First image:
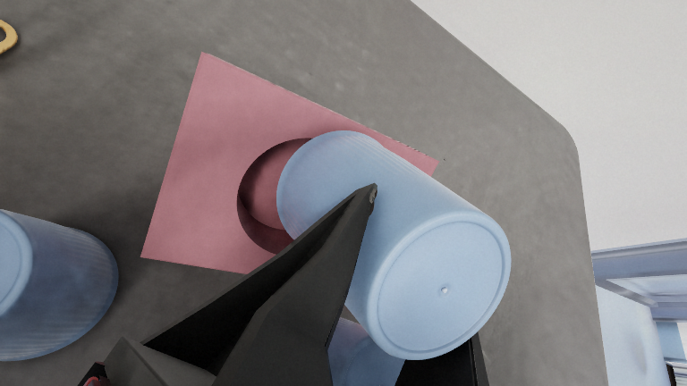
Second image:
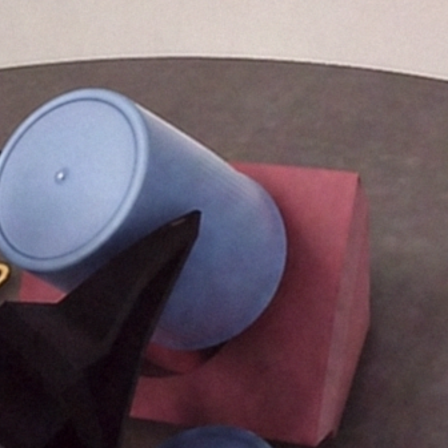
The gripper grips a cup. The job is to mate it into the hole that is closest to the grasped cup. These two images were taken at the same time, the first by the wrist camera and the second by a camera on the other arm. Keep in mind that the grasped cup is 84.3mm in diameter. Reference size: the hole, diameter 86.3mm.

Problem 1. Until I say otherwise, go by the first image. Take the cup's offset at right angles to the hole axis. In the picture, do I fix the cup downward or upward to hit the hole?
Fix it downward in the picture.

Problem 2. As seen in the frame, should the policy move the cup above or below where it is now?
Below

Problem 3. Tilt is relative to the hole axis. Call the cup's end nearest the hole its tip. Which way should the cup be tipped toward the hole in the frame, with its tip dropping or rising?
rising

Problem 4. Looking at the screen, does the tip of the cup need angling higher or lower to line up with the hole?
Higher

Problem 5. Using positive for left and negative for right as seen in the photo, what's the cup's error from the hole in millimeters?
-23 mm

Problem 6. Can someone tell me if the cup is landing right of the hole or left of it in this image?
It's landing right of it.
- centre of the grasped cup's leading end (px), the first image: (341, 195)
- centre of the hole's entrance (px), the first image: (305, 202)
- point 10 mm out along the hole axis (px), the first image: (308, 208)
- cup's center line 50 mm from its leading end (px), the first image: (372, 224)
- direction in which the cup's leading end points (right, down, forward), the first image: [-0.33, -0.29, 0.90]
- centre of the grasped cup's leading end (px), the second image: (195, 256)
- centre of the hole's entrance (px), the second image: (159, 285)
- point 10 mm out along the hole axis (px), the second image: (150, 283)
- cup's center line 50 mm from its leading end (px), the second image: (145, 226)
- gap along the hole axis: 6 mm
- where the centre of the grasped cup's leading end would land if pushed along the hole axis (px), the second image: (200, 258)
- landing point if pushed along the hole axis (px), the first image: (338, 191)

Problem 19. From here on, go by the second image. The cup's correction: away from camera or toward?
Away from the camera.

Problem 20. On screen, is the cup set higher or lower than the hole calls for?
higher

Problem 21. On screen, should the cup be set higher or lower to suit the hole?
lower
